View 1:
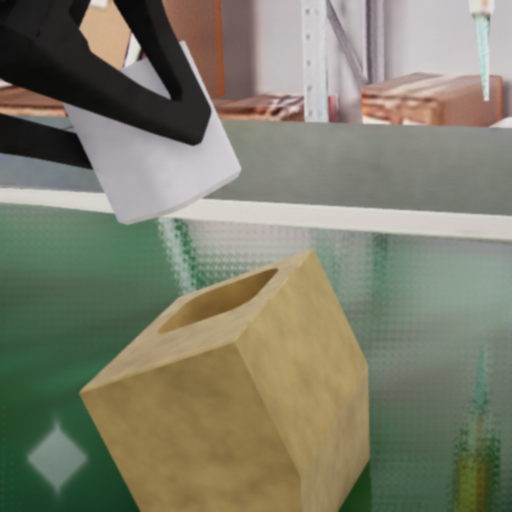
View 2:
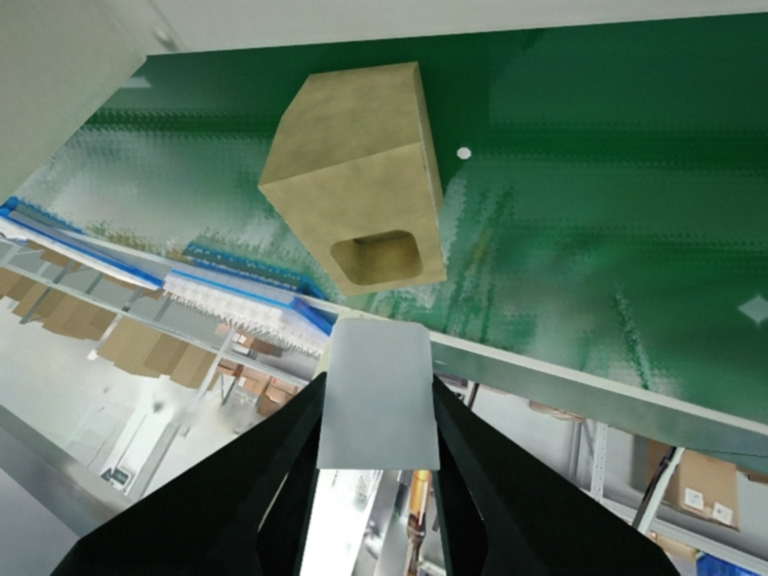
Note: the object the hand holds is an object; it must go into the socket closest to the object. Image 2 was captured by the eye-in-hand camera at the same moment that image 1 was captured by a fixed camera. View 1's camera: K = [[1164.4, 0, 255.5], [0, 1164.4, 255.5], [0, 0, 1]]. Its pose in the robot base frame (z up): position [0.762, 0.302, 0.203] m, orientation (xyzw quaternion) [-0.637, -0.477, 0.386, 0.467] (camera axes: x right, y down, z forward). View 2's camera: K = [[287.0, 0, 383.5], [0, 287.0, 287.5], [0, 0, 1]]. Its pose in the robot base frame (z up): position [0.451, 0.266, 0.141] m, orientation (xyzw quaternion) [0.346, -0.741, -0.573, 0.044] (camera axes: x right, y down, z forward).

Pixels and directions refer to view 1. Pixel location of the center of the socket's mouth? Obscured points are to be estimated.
[218, 300]

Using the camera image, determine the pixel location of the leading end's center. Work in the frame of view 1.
[181, 200]

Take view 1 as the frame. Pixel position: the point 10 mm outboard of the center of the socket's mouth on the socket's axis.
[205, 274]

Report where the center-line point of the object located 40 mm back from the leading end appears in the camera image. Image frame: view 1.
[131, 89]

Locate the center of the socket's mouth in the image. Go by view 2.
[378, 261]

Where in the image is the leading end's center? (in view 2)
[378, 335]

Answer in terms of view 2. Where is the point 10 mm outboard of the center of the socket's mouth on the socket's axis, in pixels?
[378, 278]

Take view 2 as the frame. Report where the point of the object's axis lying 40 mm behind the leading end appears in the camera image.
[375, 443]

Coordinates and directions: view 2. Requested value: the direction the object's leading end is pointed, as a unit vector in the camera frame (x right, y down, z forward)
[0.01, -0.85, 0.52]

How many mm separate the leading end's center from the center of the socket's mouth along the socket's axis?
35.4 mm

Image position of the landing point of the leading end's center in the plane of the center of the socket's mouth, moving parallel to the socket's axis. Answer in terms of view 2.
[378, 267]

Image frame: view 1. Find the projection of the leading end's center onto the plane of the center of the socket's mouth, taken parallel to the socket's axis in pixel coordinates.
[227, 293]

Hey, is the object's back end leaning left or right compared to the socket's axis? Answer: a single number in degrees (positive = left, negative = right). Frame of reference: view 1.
-1

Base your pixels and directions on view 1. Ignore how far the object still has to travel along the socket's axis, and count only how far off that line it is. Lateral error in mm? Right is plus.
3.8 mm

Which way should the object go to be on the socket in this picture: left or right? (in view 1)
left

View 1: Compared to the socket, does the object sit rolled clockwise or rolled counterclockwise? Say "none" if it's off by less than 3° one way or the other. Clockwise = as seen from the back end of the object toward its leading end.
clockwise

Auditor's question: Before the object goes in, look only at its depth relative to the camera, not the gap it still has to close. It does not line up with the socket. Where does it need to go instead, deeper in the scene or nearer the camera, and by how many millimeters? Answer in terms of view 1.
Nearer the camera, 3.3 mm

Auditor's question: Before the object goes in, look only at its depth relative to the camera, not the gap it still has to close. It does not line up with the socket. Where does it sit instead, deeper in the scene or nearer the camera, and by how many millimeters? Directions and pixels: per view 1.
Deeper in the scene, 3.3 mm

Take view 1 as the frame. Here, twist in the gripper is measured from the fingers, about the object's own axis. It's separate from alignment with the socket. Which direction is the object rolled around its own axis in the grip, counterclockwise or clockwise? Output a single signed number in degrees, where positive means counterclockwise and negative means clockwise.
-8

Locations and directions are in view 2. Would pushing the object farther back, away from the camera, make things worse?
Yes

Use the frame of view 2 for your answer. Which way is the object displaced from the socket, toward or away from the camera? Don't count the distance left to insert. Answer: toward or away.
away
